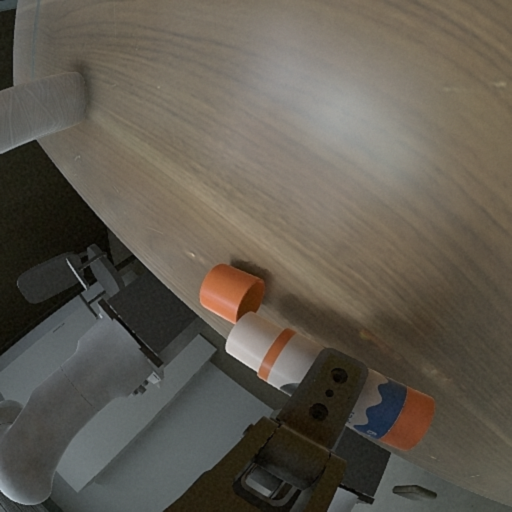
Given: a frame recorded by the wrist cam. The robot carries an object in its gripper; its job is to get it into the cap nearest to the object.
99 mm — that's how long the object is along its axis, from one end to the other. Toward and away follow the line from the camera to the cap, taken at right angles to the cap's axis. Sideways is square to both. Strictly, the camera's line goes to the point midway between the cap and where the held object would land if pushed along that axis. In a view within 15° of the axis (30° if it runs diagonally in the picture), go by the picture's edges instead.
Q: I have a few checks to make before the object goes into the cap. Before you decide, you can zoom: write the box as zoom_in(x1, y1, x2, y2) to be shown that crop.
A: zoom_in(120, 190, 400, 470)
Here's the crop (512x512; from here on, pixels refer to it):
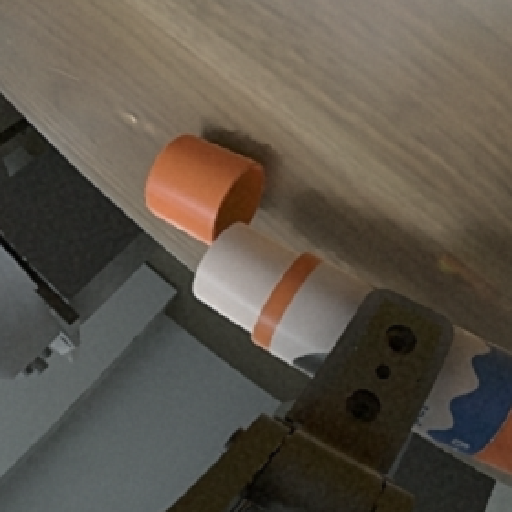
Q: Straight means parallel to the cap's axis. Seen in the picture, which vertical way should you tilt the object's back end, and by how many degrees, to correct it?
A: Up, 3°
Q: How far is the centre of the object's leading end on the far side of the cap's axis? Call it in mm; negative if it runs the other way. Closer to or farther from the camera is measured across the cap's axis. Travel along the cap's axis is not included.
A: -3.1
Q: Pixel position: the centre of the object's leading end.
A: (221, 260)
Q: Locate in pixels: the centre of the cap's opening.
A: (240, 207)
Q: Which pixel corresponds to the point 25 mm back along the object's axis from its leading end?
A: (297, 306)
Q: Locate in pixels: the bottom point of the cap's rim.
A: (220, 246)
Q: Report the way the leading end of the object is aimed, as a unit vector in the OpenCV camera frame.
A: [-0.82, -0.38, 0.44]
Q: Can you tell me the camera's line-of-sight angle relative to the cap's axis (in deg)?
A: 69
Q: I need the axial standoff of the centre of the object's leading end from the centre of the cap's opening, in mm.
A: 3.4
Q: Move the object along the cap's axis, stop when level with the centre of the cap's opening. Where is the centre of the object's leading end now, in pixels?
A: (211, 255)
